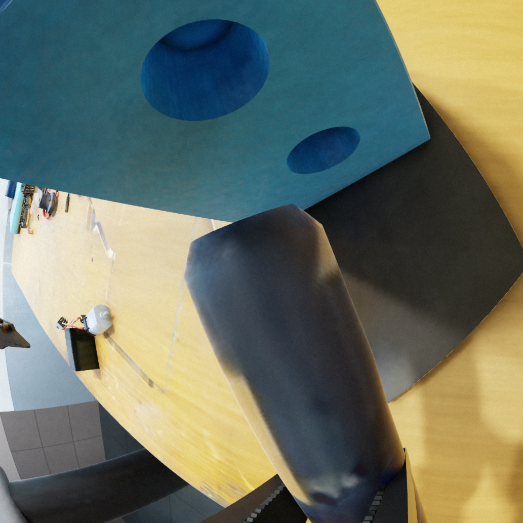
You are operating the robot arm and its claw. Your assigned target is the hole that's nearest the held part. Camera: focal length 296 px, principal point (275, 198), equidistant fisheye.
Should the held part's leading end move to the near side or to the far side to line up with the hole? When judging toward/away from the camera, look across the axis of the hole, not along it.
Near side
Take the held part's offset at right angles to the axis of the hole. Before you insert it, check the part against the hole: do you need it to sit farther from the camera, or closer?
Closer
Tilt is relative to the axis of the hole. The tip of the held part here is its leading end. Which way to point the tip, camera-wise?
Away from the camera.
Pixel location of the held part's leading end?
(243, 225)
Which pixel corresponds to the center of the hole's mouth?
(206, 76)
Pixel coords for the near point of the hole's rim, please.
(194, 21)
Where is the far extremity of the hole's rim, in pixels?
(216, 118)
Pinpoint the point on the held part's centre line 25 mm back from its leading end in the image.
(305, 380)
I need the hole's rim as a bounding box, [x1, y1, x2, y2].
[140, 19, 269, 121]
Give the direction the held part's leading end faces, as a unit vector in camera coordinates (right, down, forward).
[-0.36, -0.92, 0.14]
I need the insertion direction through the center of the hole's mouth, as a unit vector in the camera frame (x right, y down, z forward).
[-0.29, -0.87, 0.39]
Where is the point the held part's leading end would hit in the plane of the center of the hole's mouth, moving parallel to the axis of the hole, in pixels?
(210, 99)
